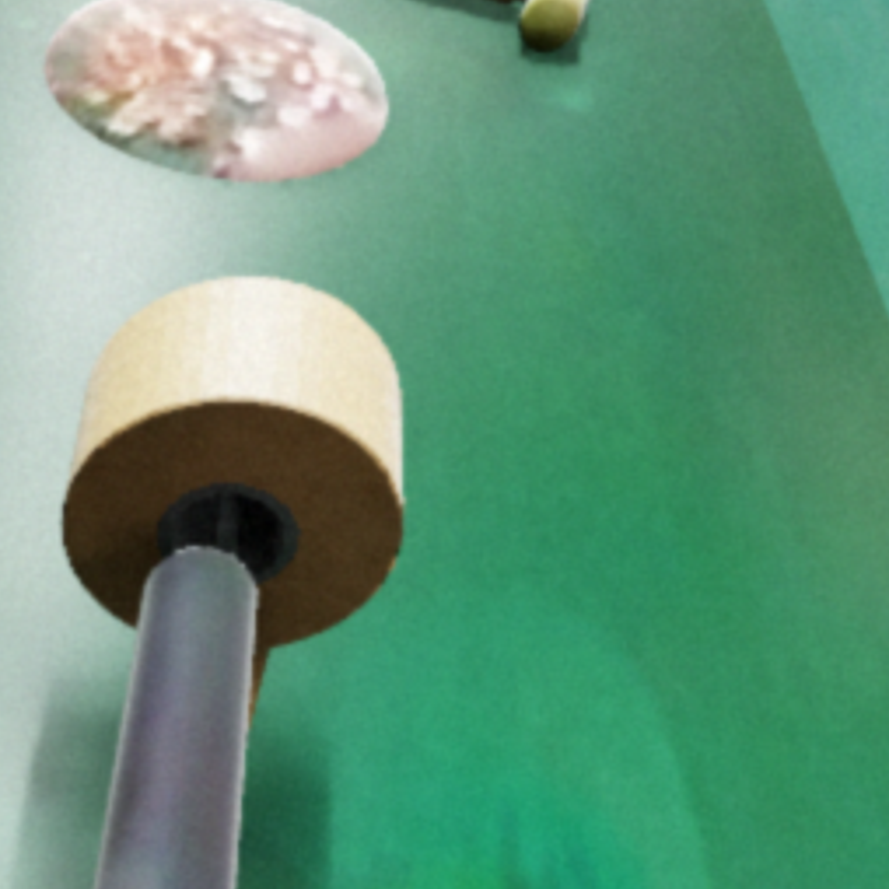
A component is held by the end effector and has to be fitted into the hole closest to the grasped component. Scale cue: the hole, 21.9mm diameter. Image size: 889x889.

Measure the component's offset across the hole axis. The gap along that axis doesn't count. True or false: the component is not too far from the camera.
False
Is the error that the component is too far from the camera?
Yes
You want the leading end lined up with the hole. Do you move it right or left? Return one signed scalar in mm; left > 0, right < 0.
-4.0
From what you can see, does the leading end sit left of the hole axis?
yes
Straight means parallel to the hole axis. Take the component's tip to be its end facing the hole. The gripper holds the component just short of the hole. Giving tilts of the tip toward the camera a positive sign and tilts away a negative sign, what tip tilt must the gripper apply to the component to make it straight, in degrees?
+6.7°
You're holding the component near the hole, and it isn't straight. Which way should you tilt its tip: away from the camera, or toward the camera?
toward
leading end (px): (201, 583)
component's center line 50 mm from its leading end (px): (179, 766)
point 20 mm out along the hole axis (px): (220, 612)
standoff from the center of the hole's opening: 9.3 mm
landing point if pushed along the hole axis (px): (204, 550)
